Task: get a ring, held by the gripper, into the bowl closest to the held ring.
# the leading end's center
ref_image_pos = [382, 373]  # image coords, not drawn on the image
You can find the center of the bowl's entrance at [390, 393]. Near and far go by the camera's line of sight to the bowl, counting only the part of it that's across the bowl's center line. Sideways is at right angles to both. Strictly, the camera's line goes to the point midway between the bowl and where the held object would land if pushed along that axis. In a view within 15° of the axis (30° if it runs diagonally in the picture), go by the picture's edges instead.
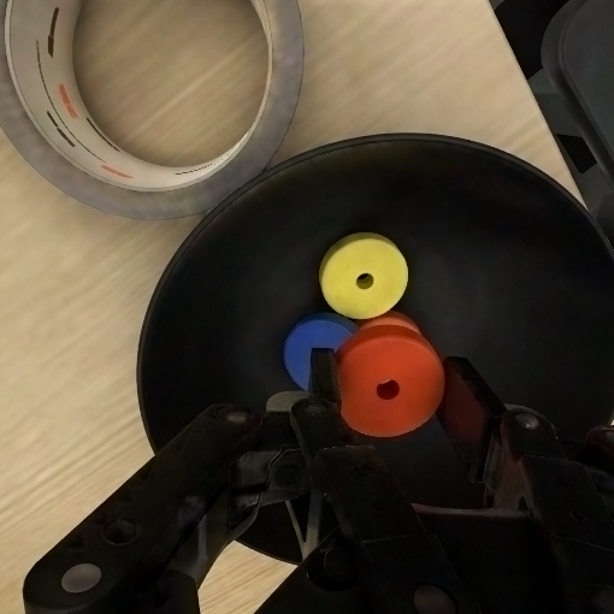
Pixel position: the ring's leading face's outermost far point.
[400, 417]
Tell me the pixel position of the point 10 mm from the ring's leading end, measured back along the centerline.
[388, 388]
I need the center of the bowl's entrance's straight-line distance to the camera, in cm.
18.2 cm
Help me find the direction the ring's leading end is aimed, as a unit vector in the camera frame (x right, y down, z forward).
[-0.03, -0.36, 0.93]
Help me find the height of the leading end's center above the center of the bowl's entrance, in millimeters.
2 mm
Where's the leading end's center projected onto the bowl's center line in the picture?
[392, 396]
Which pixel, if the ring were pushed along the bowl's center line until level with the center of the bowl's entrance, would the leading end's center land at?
[381, 370]
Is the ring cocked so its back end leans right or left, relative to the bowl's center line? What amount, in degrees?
Left, 1°
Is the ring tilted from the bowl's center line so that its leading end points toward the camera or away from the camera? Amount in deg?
Away, 3°
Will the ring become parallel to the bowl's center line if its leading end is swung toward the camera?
Yes
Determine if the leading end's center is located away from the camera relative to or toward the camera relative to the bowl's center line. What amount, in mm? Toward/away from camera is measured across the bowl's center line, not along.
Toward, 10 mm
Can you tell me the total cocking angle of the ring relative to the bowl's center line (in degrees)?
3°
